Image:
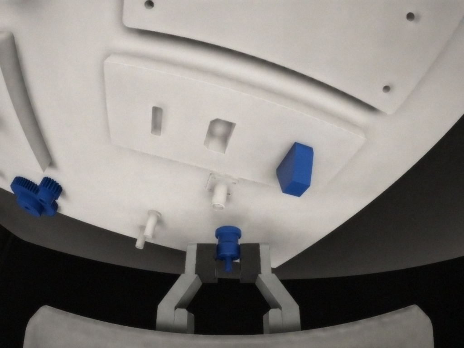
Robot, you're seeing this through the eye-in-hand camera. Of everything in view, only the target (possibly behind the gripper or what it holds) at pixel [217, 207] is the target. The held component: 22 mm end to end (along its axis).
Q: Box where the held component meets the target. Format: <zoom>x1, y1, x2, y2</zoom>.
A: <zoom>170, 190, 270, 290</zoom>
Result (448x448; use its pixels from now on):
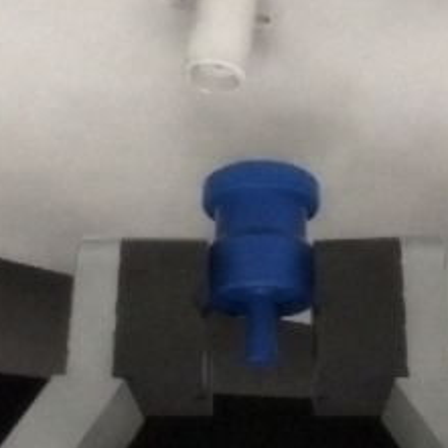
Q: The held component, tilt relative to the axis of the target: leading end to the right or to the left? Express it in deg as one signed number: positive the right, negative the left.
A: -6
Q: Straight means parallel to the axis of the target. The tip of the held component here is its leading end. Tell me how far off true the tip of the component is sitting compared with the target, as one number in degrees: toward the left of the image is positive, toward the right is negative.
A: 6°
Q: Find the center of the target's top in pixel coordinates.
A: [214, 79]
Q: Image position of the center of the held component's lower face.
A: [261, 184]
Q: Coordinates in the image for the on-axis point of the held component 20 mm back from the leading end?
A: [260, 342]
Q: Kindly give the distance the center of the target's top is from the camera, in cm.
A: 13.7 cm
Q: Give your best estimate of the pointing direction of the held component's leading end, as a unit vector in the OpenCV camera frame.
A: [0.00, -0.78, 0.62]
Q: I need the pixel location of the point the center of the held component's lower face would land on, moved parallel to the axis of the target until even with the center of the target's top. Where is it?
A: [273, 85]
